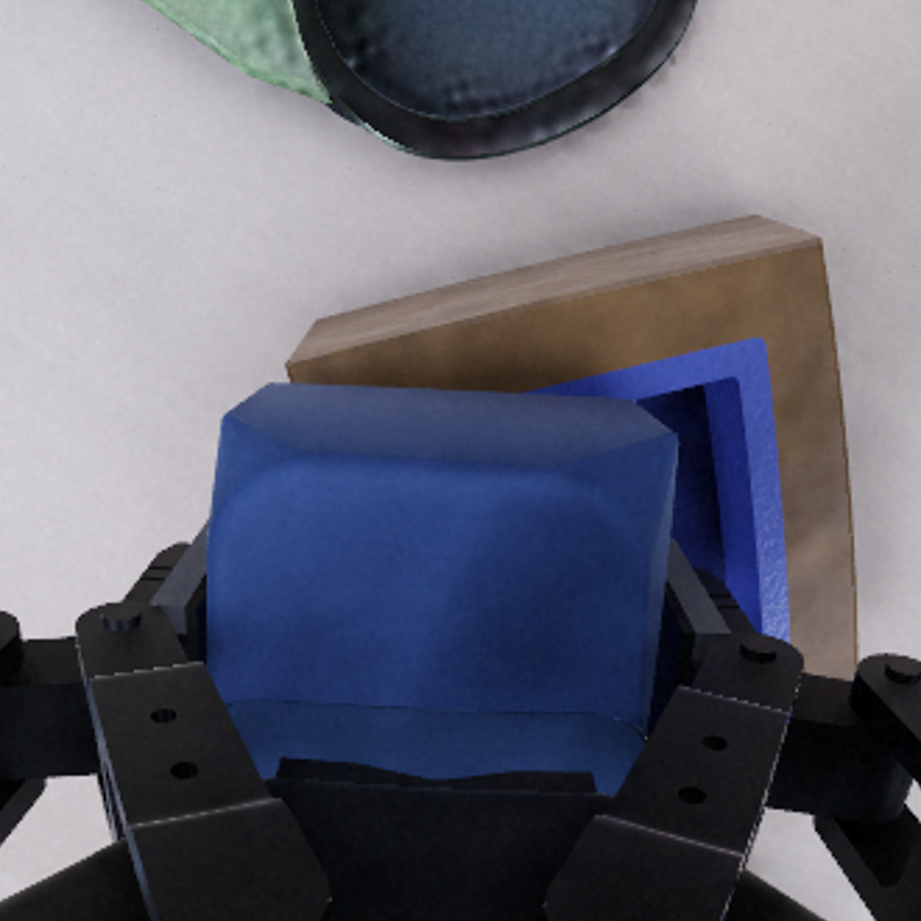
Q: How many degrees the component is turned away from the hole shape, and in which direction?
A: 17° clockwise

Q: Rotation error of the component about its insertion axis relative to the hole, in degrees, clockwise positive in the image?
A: +17

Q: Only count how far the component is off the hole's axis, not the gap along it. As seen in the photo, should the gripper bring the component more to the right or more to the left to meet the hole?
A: It should bring it more to the right.

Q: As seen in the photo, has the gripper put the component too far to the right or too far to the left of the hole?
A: It has put it too far to the left.

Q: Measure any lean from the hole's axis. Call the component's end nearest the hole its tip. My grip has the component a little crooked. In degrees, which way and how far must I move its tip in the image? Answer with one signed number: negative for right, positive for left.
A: -2°

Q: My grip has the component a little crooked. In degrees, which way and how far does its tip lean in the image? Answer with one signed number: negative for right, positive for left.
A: 2°

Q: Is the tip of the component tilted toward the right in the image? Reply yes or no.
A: no

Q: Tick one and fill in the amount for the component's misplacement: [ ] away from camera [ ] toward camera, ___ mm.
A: Toward camera, 11 mm

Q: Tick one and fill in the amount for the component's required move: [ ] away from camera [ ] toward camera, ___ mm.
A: Away from camera, 11 mm

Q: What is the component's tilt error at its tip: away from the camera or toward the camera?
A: The tip is off by 8° away from the camera.

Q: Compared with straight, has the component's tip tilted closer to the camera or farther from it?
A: Farther from the camera.
